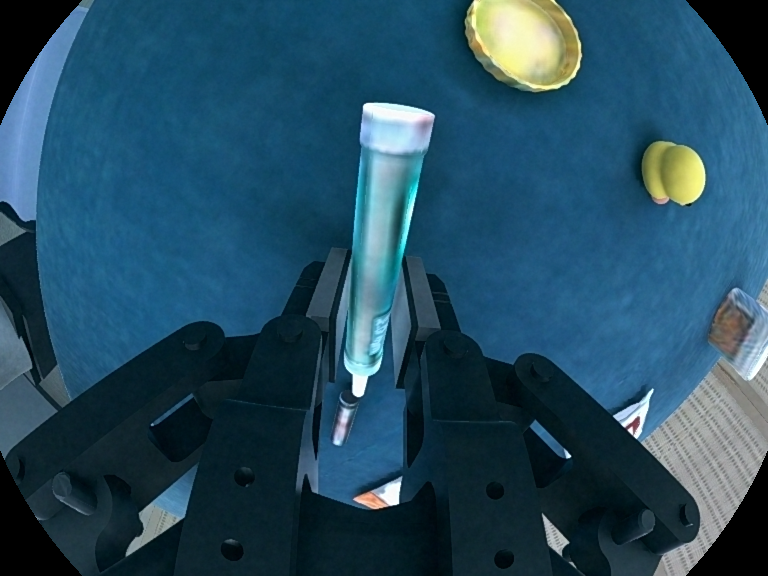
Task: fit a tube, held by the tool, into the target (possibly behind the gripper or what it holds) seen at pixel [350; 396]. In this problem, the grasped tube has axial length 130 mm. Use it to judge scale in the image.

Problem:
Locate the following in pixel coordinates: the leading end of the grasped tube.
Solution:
(358, 391)
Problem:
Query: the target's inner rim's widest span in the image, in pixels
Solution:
17
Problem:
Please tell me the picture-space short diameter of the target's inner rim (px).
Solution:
13
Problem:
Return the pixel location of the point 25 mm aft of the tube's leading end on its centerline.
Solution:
(361, 367)
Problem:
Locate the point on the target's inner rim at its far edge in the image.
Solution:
(351, 390)
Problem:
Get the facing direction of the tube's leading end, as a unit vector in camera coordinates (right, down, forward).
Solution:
[-0.13, 0.72, 0.68]
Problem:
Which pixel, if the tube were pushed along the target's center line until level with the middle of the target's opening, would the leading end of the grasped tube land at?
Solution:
(356, 398)
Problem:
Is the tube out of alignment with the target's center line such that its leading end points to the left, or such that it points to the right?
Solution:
Right
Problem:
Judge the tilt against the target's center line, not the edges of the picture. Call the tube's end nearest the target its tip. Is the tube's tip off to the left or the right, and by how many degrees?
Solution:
The right, 4°
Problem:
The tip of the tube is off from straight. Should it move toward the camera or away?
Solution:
toward
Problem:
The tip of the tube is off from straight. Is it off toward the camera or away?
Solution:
away
